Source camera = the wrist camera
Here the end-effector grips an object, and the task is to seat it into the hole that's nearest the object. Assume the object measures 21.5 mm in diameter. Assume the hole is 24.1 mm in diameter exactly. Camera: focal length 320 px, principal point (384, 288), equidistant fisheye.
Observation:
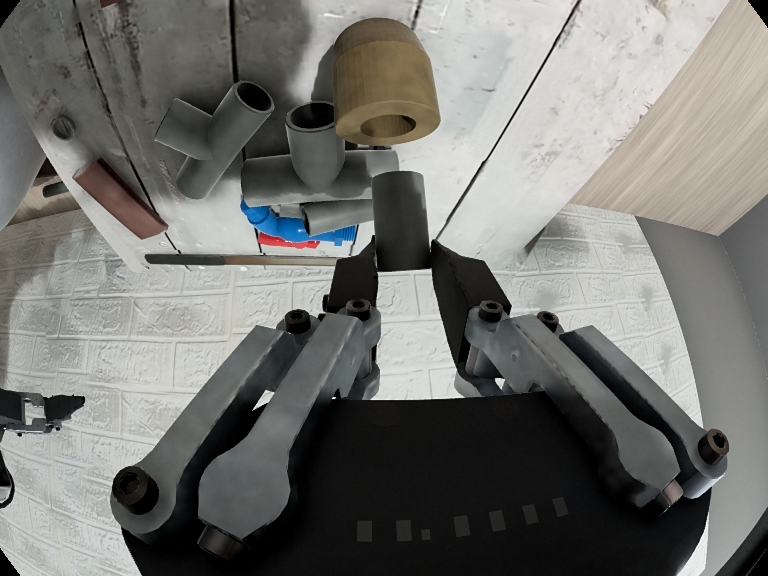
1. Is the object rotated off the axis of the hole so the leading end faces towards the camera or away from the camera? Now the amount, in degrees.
1° away
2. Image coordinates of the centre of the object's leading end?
(397, 178)
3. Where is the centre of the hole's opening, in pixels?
(388, 126)
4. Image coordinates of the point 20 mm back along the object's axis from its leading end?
(401, 226)
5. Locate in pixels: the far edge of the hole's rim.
(389, 137)
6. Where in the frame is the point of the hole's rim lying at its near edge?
(386, 114)
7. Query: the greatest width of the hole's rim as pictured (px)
57
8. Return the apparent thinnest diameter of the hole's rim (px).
23
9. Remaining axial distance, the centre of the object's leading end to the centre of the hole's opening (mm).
24.0 mm
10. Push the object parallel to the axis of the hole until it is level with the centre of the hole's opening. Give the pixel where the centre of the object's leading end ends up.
(391, 125)
